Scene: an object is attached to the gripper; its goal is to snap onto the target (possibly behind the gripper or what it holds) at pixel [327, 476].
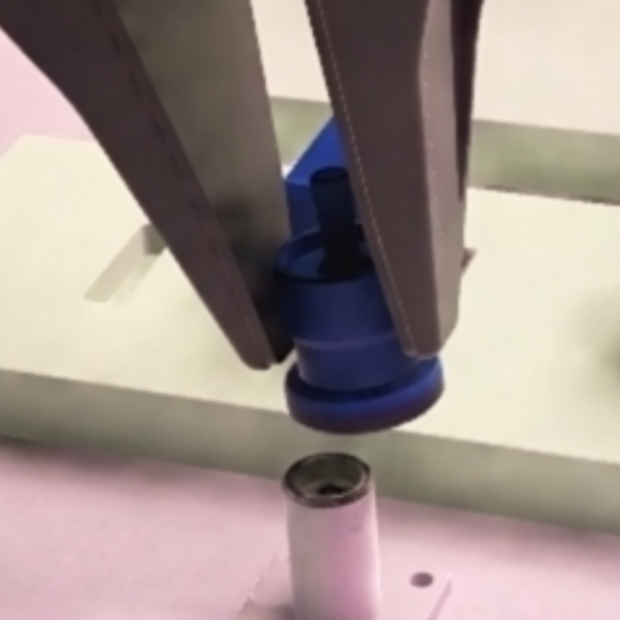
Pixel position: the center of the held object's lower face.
[366, 400]
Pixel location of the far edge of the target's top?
[326, 450]
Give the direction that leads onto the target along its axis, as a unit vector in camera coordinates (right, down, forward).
[0.07, 0.80, 0.59]
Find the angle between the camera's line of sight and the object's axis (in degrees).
65
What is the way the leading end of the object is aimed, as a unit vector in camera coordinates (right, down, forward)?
[0.16, 0.86, 0.48]
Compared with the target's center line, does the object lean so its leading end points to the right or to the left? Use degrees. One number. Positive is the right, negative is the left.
5
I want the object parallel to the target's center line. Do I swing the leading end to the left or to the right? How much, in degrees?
5 deg left
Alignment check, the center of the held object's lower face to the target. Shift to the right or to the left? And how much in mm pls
4.0 mm left
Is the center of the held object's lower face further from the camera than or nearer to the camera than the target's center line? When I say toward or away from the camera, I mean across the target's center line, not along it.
further
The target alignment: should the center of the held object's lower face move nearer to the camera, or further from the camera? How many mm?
2.2 mm nearer
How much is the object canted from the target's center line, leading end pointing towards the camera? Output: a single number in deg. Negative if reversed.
8
